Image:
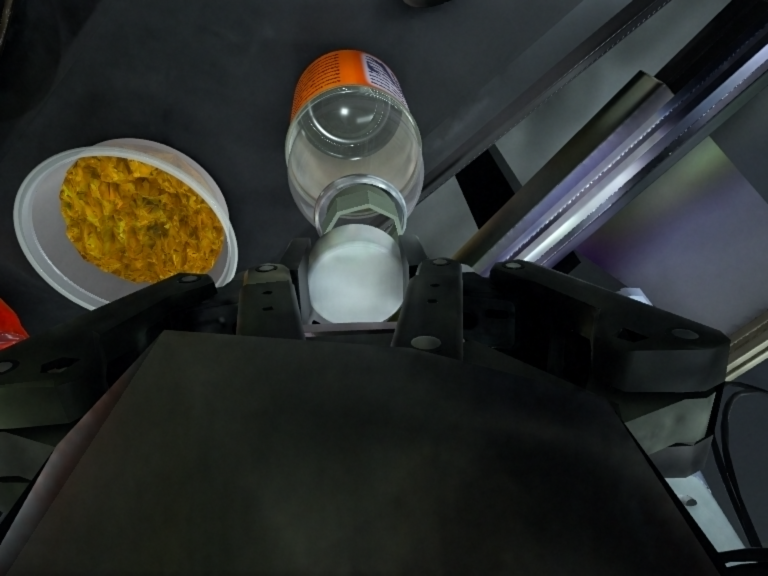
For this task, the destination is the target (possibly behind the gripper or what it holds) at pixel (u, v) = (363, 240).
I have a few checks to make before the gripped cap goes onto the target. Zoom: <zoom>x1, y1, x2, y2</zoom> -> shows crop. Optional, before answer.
<zoom>280, 190, 450, 360</zoom>
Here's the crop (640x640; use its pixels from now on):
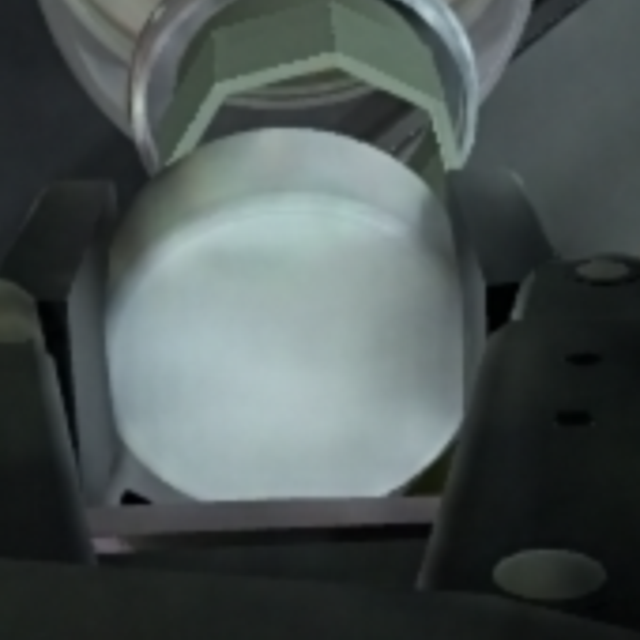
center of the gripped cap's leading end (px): [285, 292]
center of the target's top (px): [316, 189]
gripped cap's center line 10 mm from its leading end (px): [289, 349]
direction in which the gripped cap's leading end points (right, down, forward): [-0.08, -0.55, 0.83]
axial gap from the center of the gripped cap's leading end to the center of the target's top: 4.2 mm
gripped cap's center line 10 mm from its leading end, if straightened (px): [290, 357]
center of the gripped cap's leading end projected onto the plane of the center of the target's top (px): [283, 267]
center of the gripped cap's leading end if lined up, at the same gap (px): [318, 214]
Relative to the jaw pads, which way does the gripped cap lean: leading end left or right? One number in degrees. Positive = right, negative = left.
-1
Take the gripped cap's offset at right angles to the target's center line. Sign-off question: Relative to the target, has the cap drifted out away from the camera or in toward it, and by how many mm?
Out away from the camera, 8.5 mm
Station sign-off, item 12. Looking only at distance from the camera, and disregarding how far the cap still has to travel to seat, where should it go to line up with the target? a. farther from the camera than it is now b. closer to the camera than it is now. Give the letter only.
b
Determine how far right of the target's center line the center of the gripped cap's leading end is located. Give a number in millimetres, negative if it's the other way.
-3.7
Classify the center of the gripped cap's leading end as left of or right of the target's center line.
left
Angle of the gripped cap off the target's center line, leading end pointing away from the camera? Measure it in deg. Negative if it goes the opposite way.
5
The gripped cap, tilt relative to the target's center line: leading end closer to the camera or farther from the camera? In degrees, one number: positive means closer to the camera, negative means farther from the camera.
-5
